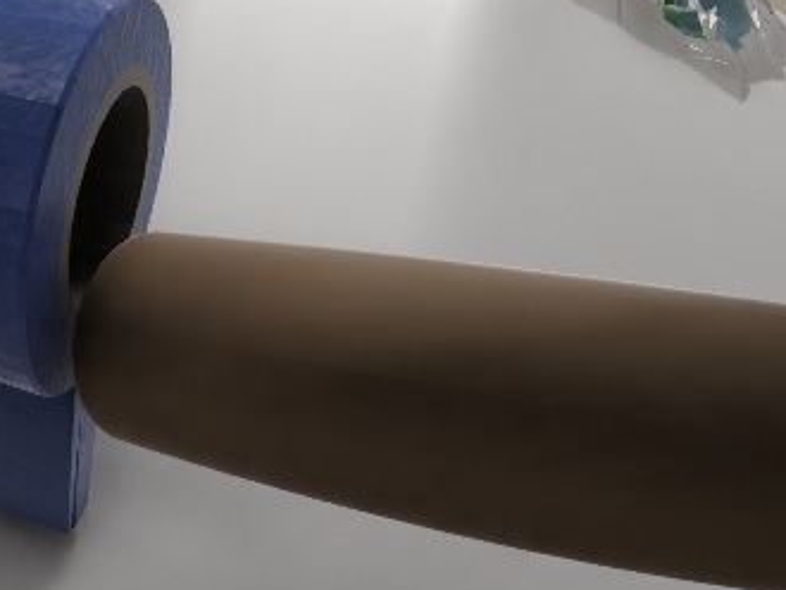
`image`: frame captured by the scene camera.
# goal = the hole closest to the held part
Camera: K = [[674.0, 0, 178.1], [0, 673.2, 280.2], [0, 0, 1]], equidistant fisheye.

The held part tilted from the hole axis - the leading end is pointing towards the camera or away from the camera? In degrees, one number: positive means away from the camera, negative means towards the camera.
26.4

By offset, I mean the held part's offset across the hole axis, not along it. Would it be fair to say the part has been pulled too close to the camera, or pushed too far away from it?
pushed

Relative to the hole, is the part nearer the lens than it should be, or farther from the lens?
Farther

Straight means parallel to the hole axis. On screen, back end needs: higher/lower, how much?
Lower, 5.3°

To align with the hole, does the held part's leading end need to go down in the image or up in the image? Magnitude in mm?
15.0 mm up

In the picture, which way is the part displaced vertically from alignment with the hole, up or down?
Down
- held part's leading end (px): (133, 334)
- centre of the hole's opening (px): (113, 199)
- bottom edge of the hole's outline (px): (83, 311)
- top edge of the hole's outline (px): (143, 90)
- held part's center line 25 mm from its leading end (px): (322, 371)
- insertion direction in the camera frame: [-0.96, -0.25, 0.14]
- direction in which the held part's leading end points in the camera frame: [-0.82, -0.12, 0.56]
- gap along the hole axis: 5.3 mm
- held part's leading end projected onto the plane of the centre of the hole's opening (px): (93, 322)
